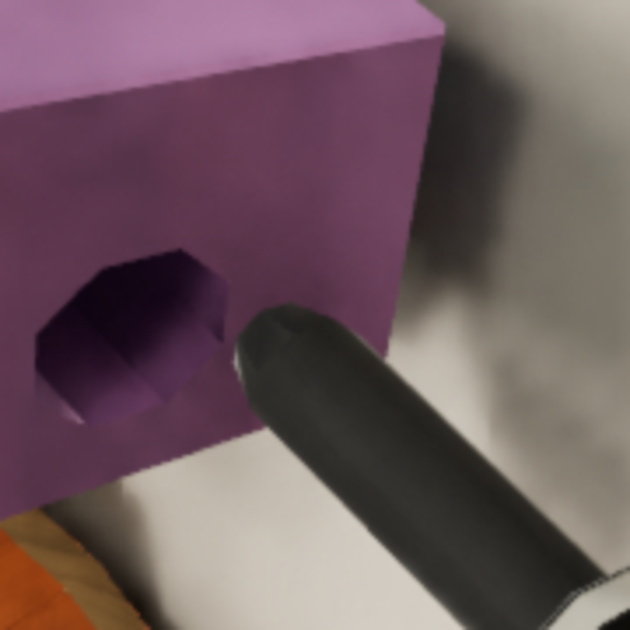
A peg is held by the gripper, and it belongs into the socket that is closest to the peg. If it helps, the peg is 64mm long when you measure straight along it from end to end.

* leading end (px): [269, 335]
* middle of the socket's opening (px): [134, 339]
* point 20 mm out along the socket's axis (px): [322, 534]
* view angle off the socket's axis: 48°
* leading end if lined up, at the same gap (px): [217, 426]
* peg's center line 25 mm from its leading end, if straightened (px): [537, 596]
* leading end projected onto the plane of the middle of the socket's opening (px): [182, 251]

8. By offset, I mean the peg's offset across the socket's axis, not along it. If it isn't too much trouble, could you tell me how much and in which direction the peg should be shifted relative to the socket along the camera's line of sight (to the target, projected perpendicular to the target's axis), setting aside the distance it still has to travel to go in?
3 mm away from the camera

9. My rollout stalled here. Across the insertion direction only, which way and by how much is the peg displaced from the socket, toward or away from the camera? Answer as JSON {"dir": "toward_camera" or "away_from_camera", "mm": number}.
{"dir": "toward_camera", "mm": 3}
